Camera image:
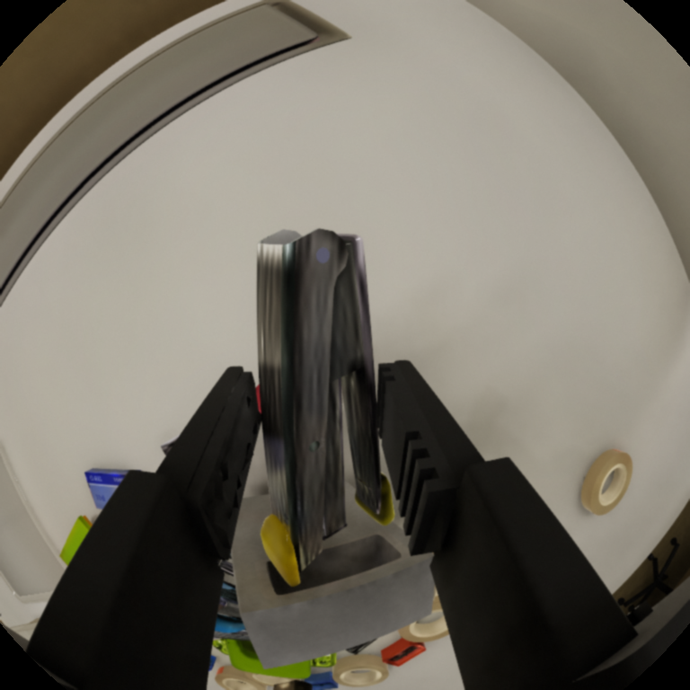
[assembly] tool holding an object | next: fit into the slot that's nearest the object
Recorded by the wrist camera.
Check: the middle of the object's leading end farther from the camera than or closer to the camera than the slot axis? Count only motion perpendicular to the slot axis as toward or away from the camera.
Farther
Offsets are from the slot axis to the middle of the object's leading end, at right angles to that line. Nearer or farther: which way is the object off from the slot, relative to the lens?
Farther
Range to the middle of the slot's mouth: 11.3 cm
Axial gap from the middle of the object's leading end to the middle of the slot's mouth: 9.9 mm
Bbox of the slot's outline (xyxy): [264, 533, 405, 596]
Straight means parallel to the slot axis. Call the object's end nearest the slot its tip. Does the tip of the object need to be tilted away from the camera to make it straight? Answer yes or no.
no
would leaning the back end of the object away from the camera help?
yes
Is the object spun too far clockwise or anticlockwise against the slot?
anticlockwise
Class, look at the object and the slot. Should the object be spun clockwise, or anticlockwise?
clockwise
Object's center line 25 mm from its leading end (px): (327, 493)
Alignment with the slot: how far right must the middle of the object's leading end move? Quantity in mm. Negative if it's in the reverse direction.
-0.2
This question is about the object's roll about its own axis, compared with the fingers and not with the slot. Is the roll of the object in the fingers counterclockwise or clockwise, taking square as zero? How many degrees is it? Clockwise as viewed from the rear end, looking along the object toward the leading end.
33° counterclockwise
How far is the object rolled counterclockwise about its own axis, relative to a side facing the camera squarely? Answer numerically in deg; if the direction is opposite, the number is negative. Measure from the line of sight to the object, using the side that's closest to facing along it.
+32
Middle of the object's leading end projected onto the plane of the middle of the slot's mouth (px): (334, 559)
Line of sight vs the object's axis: 31°
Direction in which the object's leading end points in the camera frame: [0.02, 0.92, 0.39]
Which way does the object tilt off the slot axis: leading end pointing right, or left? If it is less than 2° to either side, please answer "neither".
neither
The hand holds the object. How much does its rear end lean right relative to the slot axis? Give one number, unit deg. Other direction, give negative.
0
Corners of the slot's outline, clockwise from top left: (264, 561), (379, 533), (405, 557), (275, 596)
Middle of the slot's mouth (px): (334, 563)
